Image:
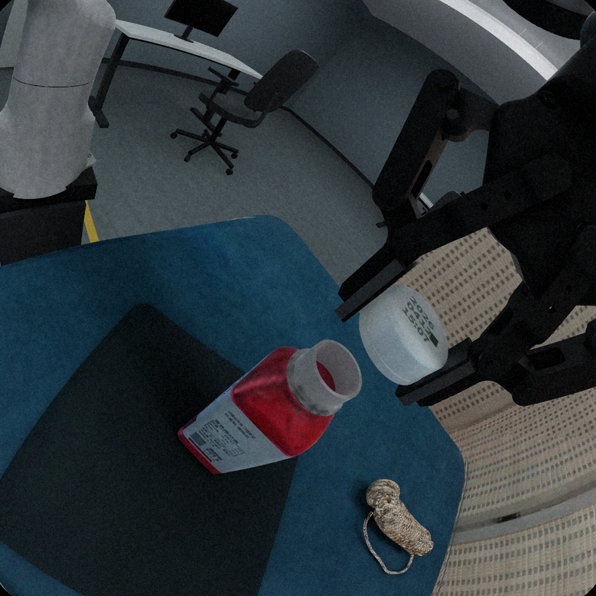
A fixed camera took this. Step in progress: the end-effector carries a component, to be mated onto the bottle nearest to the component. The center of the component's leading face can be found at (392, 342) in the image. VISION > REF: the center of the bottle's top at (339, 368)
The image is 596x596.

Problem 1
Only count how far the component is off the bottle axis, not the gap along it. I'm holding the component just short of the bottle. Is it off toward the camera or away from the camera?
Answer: It's off toward the camera.
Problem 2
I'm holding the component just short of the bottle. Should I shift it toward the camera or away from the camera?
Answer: I should shift it away from the camera.
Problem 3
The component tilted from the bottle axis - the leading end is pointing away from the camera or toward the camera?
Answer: Away
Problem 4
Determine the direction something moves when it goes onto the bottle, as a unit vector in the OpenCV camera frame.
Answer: [-0.58, 0.56, 0.59]
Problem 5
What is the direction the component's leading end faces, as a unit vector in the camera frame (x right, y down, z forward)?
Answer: [-0.53, 0.53, 0.66]
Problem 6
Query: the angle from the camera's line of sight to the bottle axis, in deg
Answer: 51.9 deg
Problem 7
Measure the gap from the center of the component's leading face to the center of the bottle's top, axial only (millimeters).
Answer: 34 mm
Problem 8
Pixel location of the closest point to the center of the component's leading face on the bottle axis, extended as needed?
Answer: (390, 335)
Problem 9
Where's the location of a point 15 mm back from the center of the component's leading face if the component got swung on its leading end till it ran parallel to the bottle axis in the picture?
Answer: (419, 324)
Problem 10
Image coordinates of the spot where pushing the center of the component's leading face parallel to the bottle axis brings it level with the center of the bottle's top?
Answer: (339, 374)
